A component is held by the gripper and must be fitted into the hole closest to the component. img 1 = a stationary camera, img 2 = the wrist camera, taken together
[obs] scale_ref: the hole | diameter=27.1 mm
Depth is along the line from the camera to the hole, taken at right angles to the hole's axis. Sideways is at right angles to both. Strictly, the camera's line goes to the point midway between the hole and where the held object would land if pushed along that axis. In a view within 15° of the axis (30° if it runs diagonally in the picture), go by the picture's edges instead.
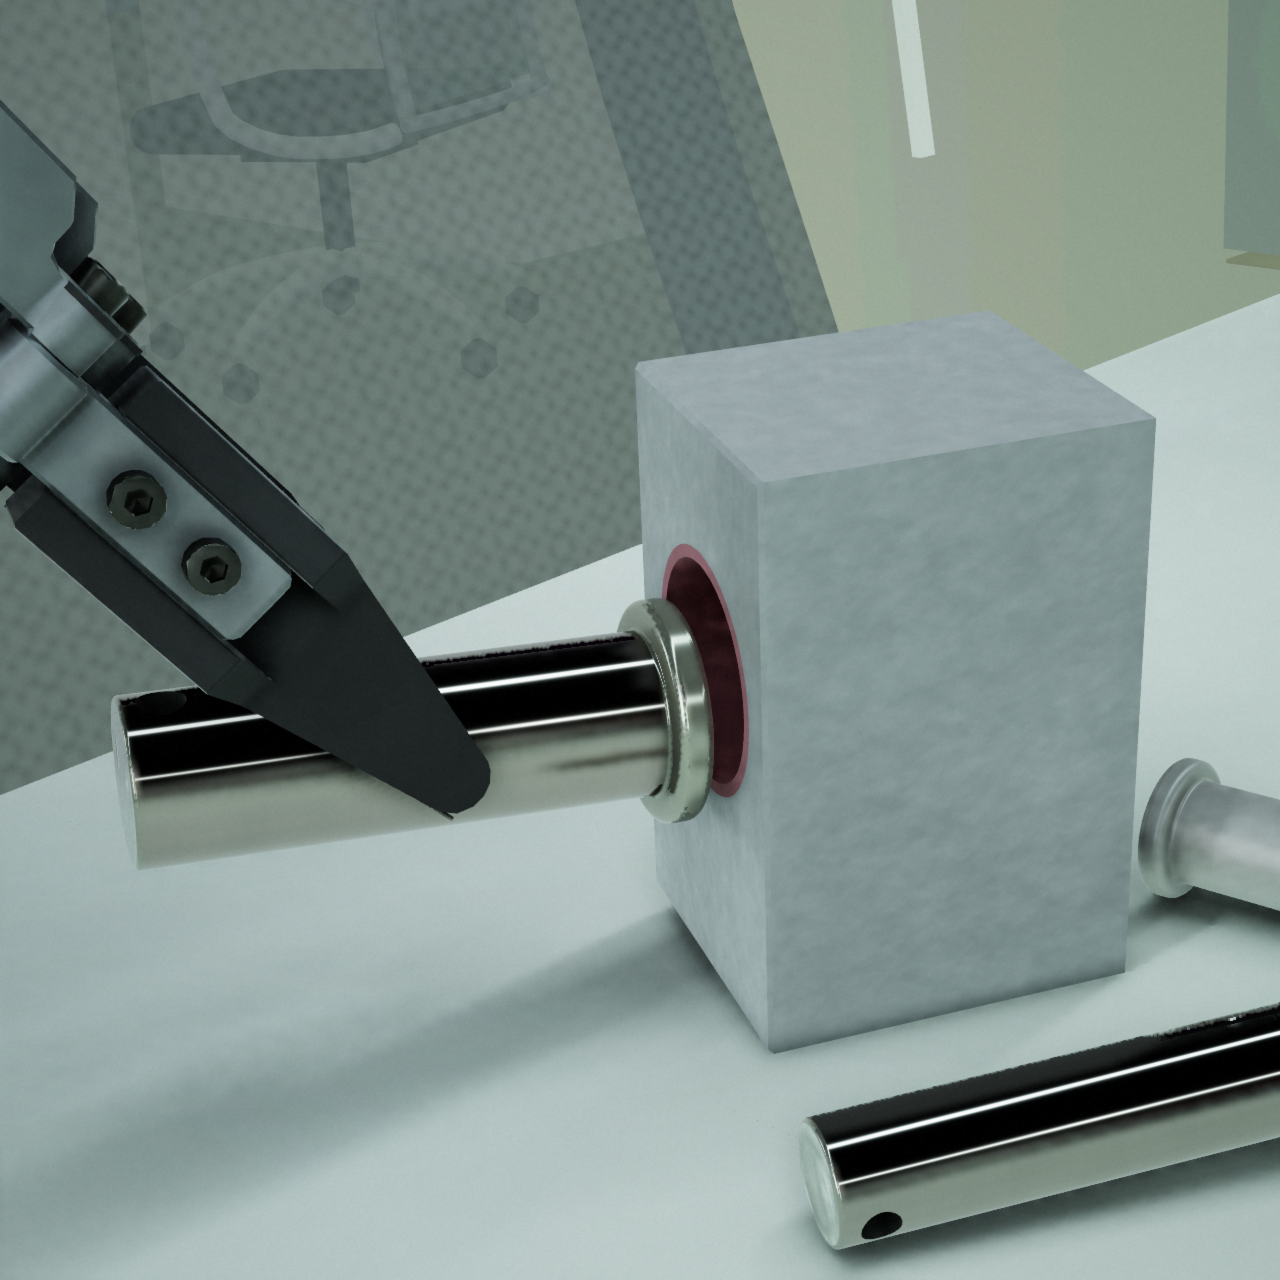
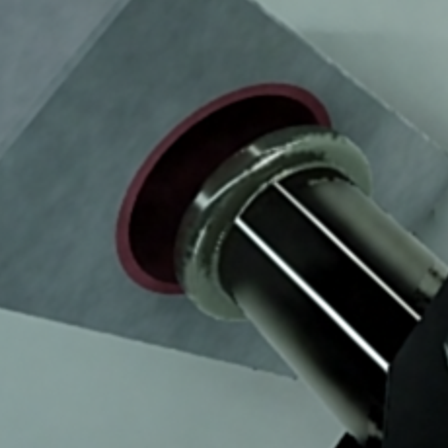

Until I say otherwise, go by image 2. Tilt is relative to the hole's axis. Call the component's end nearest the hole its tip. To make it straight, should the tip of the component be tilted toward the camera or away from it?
The tip should be tilted 3.1° toward the camera.
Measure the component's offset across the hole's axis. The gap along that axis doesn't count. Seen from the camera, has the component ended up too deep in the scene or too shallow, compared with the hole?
Too deep
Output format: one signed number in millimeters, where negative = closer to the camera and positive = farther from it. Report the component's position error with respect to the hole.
4.1
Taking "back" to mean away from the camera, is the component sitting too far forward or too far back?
too far back
